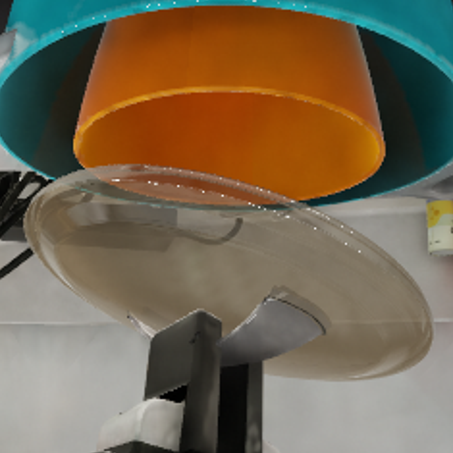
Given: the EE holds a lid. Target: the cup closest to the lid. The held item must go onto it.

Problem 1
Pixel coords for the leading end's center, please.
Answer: (224, 291)
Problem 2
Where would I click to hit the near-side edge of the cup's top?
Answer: (230, 88)
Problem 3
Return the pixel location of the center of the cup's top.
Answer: (228, 162)
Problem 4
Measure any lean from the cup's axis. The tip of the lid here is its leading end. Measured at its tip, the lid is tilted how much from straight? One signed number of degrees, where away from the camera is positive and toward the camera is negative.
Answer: +15°
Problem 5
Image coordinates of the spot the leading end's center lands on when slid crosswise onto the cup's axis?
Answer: (226, 281)
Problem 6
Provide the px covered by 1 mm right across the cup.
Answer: 4.0
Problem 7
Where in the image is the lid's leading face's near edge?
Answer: (247, 181)
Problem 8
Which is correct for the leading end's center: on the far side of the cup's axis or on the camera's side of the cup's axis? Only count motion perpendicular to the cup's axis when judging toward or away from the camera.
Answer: far side
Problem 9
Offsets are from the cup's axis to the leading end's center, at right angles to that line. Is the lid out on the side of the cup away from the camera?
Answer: Yes
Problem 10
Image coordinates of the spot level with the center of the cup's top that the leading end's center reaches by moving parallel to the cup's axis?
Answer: (226, 184)
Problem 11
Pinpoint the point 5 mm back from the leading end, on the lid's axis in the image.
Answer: (219, 308)
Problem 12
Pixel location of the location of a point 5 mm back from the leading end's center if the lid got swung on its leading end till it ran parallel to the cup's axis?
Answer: (224, 309)
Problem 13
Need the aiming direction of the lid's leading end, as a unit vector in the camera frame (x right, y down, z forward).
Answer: [0.28, -0.88, 0.39]
